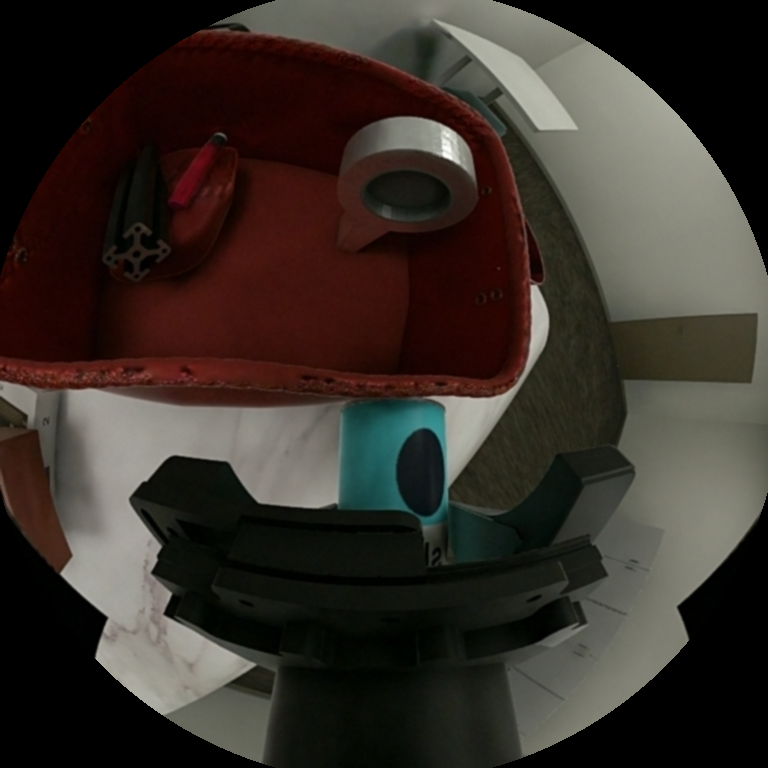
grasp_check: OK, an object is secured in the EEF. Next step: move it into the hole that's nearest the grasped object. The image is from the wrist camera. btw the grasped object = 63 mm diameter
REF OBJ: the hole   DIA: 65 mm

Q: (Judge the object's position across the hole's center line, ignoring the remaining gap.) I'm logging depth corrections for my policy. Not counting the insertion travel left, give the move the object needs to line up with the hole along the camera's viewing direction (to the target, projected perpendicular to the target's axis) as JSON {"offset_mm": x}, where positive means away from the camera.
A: {"offset_mm": 7.4}
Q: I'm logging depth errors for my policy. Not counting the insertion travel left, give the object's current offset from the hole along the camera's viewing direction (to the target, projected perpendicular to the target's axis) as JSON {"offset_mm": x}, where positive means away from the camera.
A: {"offset_mm": -7.4}
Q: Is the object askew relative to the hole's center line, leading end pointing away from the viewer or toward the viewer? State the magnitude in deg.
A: away, 21 deg
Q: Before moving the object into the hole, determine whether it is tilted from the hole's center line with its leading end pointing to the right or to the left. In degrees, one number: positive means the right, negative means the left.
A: -3
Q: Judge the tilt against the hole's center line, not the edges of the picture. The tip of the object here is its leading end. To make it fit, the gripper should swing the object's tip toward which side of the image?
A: Right
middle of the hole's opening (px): [407, 198]
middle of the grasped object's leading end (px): [393, 411]
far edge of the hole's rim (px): [406, 221]
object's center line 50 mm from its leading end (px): [393, 495]
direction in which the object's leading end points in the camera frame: [0.01, -0.94, 0.35]
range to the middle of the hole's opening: 22.1 cm
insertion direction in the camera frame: [0.05, -1.00, 0.00]
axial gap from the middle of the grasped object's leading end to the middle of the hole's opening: 154.8 mm
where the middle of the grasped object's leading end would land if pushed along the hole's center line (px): [402, 192]
